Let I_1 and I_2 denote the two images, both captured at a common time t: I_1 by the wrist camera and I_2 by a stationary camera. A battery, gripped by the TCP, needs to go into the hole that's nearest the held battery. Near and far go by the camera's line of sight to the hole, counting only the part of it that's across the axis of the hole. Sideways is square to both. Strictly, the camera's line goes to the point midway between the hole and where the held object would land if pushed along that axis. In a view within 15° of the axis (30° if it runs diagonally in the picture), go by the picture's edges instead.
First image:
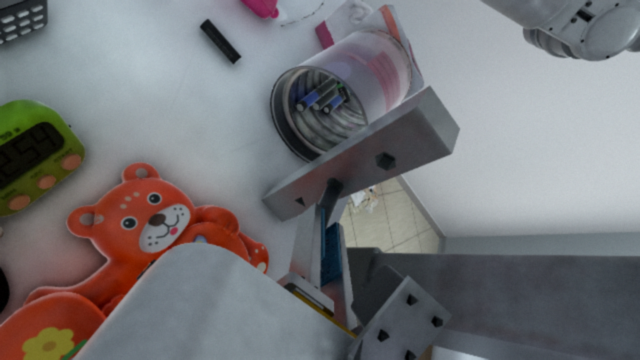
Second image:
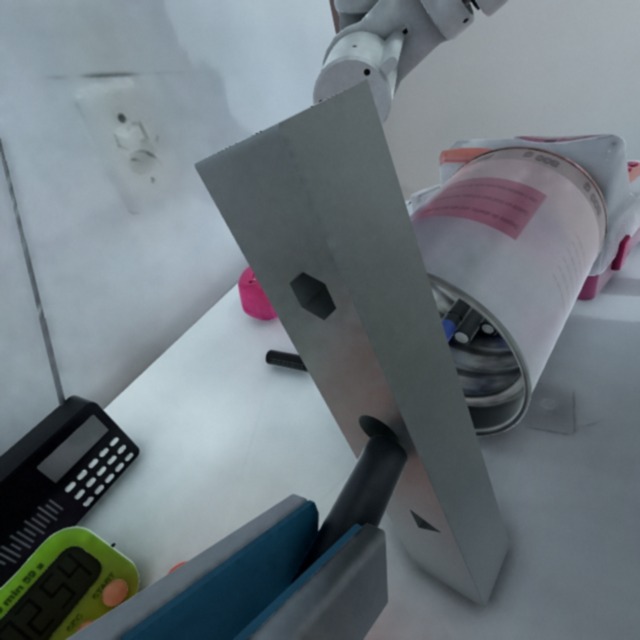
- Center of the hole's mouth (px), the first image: (335, 185)
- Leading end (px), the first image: (333, 189)
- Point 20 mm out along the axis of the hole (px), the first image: (324, 200)
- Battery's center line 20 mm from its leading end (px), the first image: (325, 207)
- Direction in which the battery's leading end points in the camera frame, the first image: [0.35, -0.69, 0.63]
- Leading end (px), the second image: (389, 446)
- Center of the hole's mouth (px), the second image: (378, 432)
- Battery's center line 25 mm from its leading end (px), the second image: (357, 512)
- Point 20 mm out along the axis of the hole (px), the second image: (345, 481)
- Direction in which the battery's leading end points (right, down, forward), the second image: [0.51, -0.57, 0.65]
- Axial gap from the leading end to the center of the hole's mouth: 1 mm
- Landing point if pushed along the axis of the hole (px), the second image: (390, 444)
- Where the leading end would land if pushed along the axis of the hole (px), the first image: (333, 189)
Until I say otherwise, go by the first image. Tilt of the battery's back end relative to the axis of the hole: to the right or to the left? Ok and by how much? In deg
Right, 9 degrees
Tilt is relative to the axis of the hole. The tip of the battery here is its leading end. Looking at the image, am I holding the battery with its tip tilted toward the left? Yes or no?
Yes
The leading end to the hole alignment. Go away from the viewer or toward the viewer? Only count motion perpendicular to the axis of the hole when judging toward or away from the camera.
Toward
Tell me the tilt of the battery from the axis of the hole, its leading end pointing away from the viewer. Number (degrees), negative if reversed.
-1
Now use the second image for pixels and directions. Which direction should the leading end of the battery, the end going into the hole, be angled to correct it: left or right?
right
